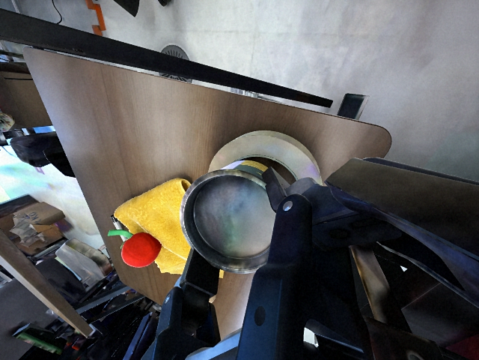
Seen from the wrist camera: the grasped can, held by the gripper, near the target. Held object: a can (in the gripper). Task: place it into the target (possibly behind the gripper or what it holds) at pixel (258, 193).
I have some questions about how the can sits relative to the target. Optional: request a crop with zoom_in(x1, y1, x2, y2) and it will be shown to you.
zoom_in(180, 90, 380, 290)
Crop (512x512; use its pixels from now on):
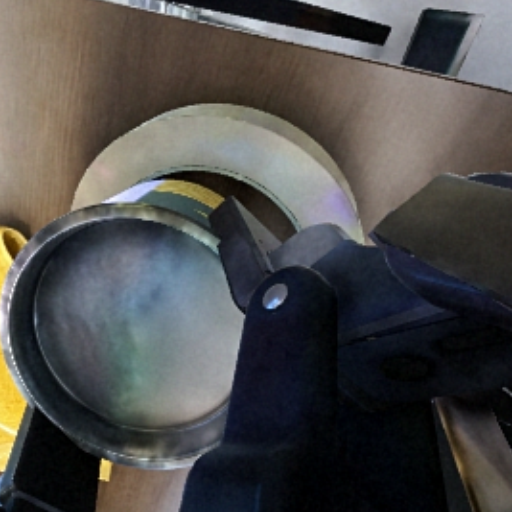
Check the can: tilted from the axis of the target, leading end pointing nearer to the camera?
No
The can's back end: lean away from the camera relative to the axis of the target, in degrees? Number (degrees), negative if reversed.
-15
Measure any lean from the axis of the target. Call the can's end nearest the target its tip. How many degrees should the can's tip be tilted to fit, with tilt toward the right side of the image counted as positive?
2°
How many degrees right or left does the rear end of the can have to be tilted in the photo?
2° left.
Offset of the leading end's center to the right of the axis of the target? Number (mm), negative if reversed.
-9.9
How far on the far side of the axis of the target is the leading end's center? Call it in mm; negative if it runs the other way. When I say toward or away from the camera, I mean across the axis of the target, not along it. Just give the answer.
-0.9
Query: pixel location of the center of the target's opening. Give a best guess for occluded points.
[199, 265]
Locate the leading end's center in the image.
[169, 267]
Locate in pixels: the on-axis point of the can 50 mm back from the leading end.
[136, 334]
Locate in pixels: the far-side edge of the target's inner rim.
[165, 330]
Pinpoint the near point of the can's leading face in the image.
[206, 188]
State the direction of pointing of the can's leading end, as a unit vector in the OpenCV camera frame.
[0.20, -0.24, 0.95]
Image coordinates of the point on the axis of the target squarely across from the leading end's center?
[193, 281]
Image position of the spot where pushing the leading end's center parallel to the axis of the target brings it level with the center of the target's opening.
[177, 252]
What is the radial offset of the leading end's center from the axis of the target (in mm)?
9.9 mm
